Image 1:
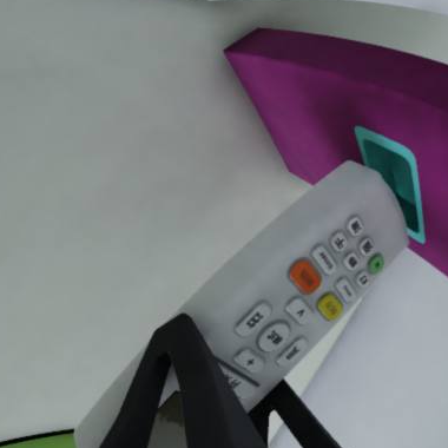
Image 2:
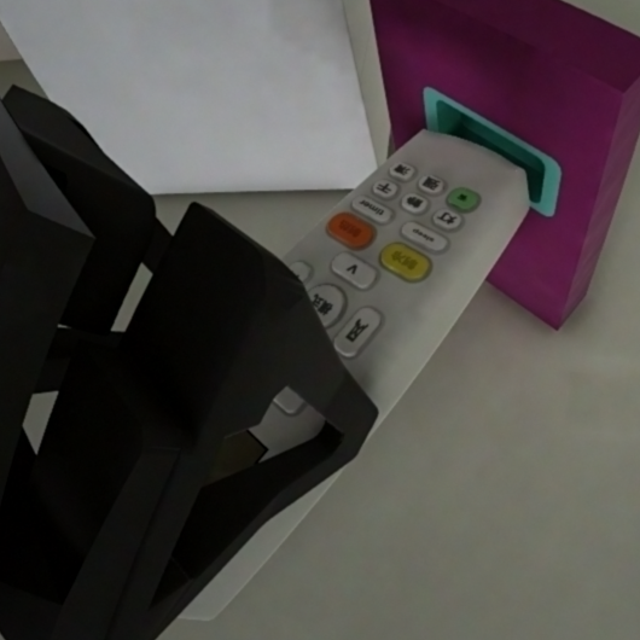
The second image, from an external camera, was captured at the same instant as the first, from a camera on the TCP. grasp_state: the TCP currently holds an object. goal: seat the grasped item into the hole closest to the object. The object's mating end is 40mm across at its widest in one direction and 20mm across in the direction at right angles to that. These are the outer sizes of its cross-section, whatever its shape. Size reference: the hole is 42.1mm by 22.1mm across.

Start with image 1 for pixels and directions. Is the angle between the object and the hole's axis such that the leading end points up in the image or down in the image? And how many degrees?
up, 1.6°
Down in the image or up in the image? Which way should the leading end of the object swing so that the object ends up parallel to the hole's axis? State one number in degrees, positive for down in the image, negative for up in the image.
1.6
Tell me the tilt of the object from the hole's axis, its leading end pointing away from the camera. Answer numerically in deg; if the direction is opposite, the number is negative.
-3.8
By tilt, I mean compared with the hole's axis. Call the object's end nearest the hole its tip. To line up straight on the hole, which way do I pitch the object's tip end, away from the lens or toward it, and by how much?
Away from the lens, 3.8°
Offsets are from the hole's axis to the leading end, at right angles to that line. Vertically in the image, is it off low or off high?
Low
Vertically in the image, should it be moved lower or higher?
Higher
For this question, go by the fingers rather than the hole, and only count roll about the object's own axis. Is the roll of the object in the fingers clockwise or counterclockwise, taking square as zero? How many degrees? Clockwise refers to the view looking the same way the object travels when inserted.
clockwise, 1.1°
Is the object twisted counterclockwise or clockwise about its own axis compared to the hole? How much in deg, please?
counterclockwise, 9.5°
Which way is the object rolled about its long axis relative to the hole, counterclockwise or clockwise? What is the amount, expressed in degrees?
counterclockwise, 9.5°
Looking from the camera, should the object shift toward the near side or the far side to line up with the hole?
Near side
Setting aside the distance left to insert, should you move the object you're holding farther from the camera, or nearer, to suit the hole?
Nearer
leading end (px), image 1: (385, 198)
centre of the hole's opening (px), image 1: (393, 188)
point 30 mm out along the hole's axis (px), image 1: (338, 238)
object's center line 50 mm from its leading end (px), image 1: (290, 290)
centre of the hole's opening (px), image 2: (487, 151)
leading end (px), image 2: (480, 162)
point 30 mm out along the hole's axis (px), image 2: (422, 213)
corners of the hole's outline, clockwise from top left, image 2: (435, 96), (546, 161), (540, 206), (439, 143)
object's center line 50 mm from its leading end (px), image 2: (373, 283)
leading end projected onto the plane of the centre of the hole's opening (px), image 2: (490, 153)
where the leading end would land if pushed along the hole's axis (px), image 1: (393, 190)
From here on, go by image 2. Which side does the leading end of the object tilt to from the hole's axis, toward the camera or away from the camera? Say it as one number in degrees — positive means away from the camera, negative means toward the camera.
1.0
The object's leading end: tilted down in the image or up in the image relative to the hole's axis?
up
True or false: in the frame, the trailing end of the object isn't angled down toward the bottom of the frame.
False
